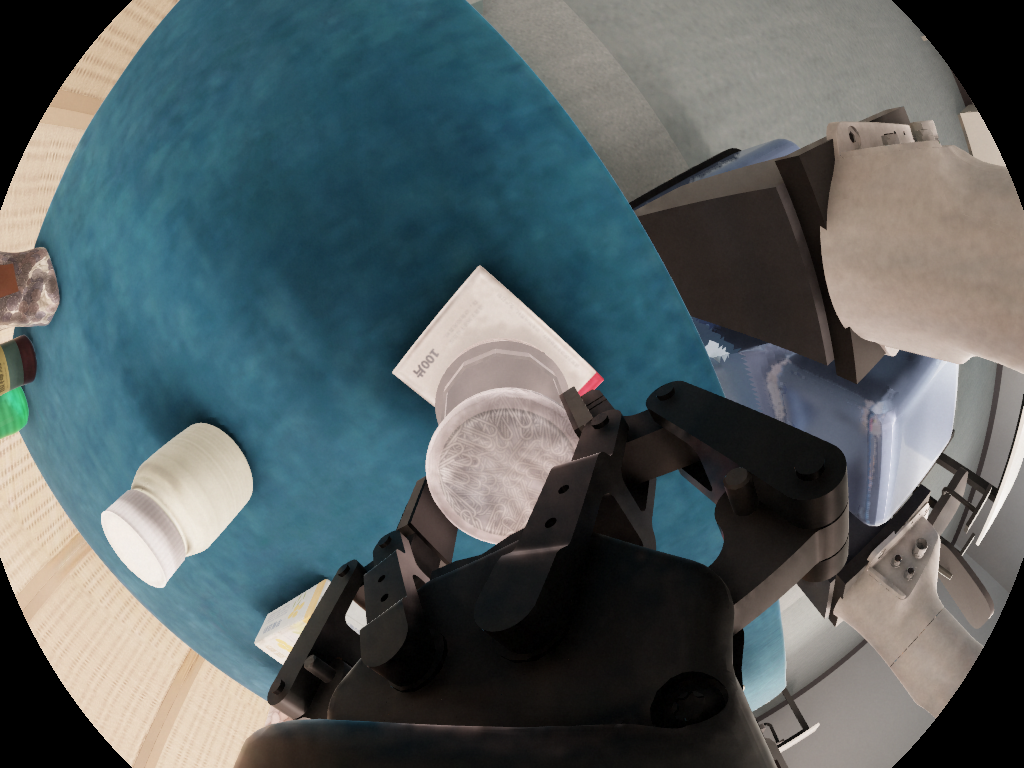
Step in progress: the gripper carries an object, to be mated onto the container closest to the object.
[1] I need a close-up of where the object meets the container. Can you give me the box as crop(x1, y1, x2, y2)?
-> crop(340, 300, 660, 620)
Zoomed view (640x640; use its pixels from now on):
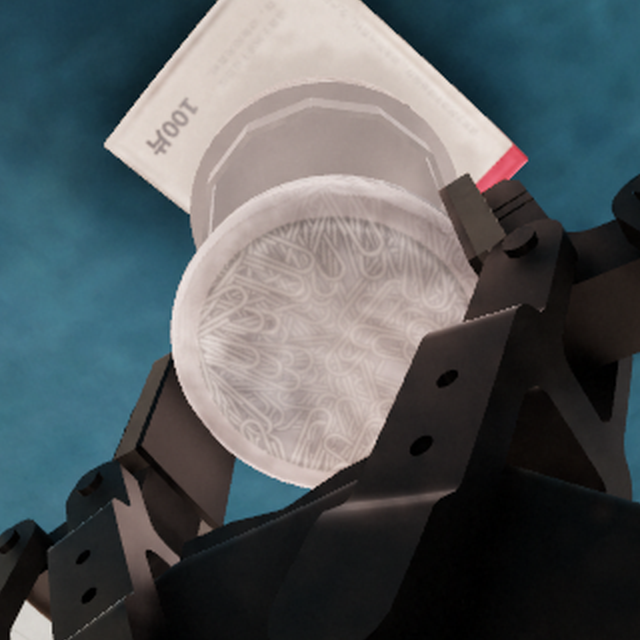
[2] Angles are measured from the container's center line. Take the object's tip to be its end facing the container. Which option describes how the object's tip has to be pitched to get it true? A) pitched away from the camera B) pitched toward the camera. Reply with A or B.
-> B
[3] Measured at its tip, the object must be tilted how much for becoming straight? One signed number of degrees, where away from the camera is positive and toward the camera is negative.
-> -9.0°
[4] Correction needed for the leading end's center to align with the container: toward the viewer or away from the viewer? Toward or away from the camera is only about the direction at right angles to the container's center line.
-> toward
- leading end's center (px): (340, 333)
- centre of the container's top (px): (328, 230)
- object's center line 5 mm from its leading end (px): (338, 343)
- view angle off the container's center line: 23.4 degrees
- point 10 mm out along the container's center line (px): (330, 250)
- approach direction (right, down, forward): [-0.07, -0.32, 0.95]
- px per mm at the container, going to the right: 4.6
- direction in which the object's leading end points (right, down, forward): [0.05, -0.18, 0.98]
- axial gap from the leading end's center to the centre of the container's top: 25 mm
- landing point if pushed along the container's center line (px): (332, 276)
